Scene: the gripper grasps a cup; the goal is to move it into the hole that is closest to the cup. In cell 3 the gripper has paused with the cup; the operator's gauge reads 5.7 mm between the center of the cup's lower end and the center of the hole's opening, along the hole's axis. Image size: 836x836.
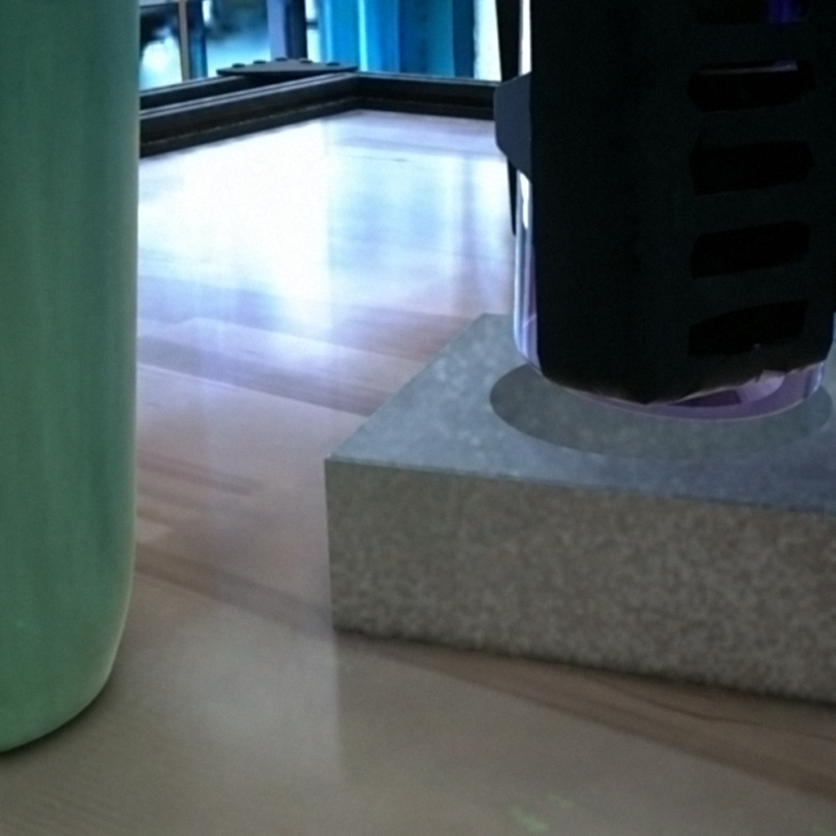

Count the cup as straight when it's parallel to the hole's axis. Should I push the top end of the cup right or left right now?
Left

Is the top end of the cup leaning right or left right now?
Right

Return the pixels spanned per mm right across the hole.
5.1

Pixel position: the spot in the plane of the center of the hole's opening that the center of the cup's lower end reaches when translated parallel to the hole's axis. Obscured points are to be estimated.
[665, 381]

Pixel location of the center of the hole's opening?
[658, 396]

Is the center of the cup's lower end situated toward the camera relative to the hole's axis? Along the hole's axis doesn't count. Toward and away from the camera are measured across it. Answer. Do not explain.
no

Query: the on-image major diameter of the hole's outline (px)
344 px

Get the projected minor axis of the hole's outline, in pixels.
115 px

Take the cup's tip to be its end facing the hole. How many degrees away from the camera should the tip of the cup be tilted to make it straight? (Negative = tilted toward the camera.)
-5°

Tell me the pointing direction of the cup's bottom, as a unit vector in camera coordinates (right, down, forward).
[-0.07, 0.89, 0.45]

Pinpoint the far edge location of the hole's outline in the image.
[660, 344]

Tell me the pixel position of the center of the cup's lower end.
[666, 355]

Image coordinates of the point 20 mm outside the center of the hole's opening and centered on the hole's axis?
[661, 298]
